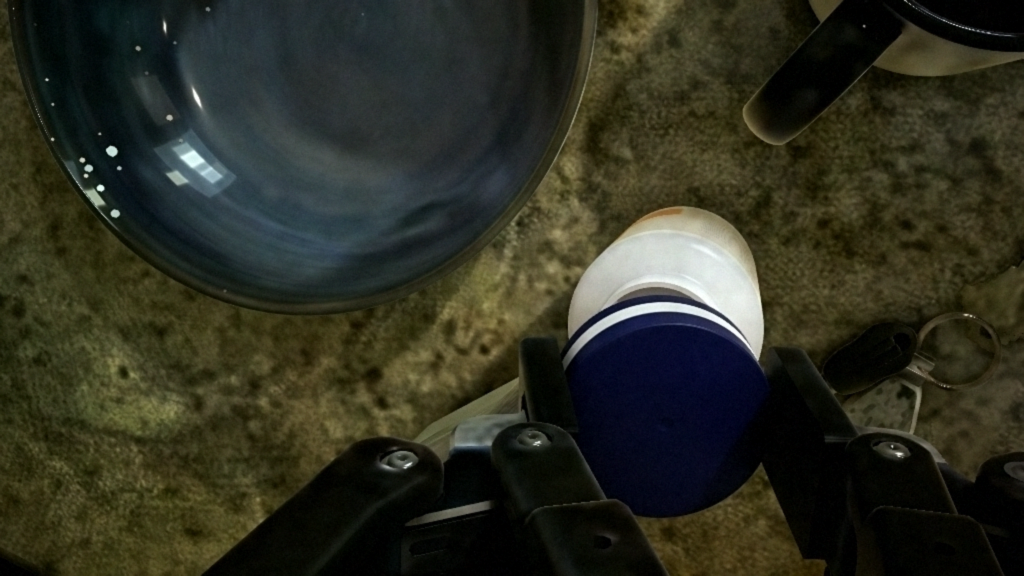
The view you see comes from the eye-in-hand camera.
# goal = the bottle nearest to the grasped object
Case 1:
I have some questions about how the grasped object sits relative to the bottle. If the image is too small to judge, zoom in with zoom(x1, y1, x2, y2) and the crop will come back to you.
zoom(500, 150, 860, 510)
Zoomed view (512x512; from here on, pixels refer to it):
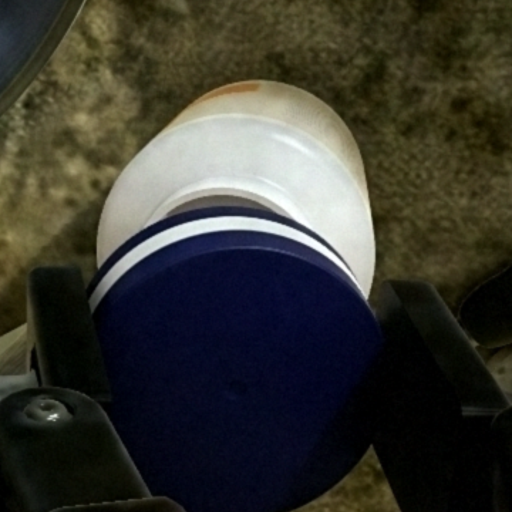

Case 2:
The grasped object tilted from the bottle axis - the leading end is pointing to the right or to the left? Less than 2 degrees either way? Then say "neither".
Left

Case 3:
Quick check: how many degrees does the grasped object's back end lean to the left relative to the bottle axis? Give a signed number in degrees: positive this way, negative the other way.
-13

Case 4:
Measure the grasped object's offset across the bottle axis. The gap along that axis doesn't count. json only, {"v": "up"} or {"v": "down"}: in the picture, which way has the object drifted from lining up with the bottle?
{"v": "up"}

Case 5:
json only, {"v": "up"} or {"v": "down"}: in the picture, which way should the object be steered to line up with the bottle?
{"v": "down"}

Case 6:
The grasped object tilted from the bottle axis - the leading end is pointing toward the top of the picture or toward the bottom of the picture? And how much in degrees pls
Up, 9 degrees

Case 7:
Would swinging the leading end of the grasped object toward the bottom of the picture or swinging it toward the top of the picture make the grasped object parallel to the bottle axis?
Down

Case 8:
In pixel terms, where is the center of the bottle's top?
(222, 281)

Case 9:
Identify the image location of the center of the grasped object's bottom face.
(219, 344)

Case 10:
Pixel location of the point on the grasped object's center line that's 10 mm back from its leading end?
(231, 378)

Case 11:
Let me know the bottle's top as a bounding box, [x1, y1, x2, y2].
[127, 186, 321, 374]

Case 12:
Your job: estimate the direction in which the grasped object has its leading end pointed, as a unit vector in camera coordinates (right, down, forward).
[0.00, -0.32, 0.95]

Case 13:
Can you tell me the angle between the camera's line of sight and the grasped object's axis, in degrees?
27 degrees

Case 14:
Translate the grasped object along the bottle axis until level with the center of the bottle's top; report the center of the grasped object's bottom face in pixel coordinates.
(240, 276)

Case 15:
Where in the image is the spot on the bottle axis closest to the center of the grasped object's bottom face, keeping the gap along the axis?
(198, 350)

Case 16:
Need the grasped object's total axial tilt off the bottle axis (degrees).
16 degrees
